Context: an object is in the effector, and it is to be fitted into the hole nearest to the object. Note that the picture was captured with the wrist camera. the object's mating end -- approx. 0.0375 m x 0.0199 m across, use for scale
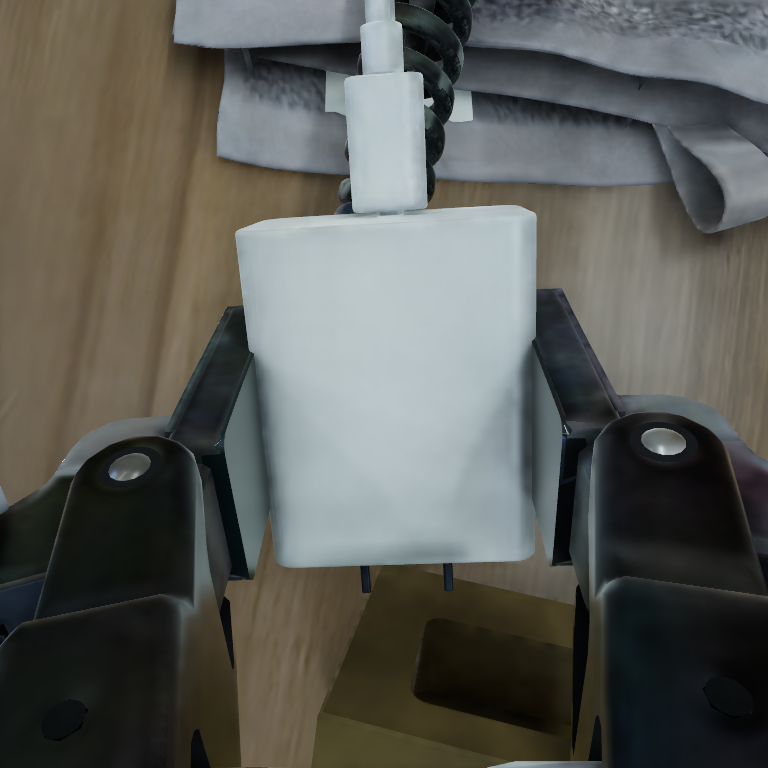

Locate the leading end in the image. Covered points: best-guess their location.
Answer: (408, 582)

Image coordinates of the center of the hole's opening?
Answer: (538, 681)

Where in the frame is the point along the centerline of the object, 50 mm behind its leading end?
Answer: (388, 261)

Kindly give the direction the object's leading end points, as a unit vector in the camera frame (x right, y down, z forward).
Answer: [0.06, 0.95, 0.29]

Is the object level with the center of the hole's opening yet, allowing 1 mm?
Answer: No

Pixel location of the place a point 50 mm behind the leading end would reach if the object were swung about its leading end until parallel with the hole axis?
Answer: (459, 264)

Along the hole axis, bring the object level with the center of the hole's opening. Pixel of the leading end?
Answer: (395, 656)

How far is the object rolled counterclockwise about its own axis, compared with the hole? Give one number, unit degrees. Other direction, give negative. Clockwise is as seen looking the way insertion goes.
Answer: 9

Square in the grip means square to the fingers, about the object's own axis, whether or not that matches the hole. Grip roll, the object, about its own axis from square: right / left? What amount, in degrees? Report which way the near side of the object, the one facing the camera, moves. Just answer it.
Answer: Left, 1°

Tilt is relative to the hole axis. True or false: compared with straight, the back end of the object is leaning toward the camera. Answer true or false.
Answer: true

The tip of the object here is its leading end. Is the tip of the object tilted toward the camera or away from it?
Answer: away

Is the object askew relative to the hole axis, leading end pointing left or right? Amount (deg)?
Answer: Right, 11°

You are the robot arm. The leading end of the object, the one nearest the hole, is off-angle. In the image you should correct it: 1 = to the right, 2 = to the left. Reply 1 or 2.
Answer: 2

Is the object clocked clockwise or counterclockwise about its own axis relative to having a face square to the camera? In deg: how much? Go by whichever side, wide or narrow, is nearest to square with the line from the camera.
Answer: Clockwise, 3°
